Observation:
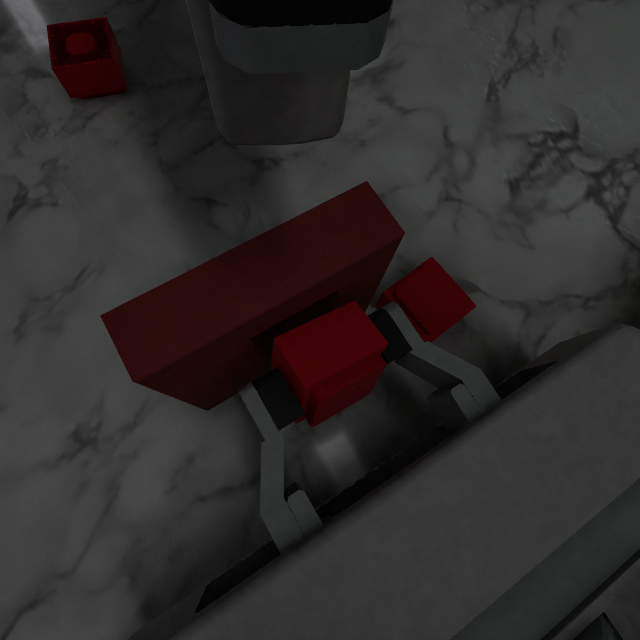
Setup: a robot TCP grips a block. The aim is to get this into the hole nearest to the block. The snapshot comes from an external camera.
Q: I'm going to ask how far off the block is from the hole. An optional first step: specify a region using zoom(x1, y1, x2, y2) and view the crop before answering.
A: zoom(190, 220, 400, 430)
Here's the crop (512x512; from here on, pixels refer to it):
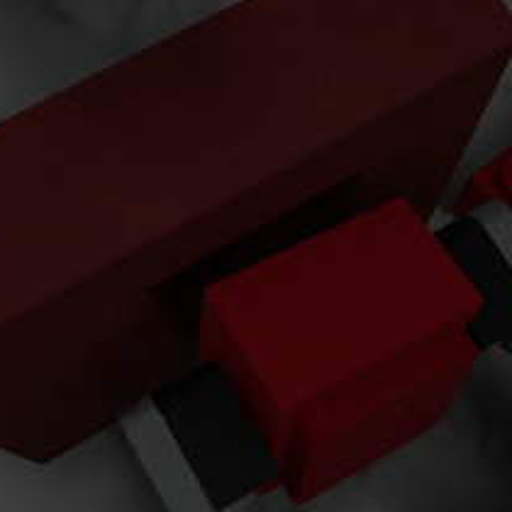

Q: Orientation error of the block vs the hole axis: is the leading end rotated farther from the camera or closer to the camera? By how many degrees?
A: Farther, 11°

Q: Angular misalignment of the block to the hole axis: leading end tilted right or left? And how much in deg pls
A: Left, 3°

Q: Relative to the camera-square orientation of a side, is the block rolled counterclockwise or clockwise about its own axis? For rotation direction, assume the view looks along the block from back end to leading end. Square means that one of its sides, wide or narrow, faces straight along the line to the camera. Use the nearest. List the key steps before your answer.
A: Across its leading end, its midline runs from (197, 344) to (381, 255)
Square to the camera, that would run from (203, 360) to (382, 236)
So it's rolled about 22° clockwise
=> Clockwise

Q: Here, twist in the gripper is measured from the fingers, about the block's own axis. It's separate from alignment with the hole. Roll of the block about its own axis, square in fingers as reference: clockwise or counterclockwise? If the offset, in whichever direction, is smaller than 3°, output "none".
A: Clockwise

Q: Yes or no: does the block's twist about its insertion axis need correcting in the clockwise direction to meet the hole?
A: No

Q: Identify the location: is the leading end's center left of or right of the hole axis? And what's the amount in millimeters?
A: Right, 1.5 mm

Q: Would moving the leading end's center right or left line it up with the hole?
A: Left

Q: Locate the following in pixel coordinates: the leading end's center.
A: (293, 297)

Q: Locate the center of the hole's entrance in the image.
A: (259, 261)

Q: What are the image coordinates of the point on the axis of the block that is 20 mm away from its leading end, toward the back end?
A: (370, 408)

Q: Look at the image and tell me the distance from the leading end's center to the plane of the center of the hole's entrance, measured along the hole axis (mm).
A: 7.0 mm

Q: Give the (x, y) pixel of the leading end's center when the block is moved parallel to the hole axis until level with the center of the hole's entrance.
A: (268, 258)

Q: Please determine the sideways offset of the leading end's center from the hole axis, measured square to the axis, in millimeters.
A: 2.0 mm
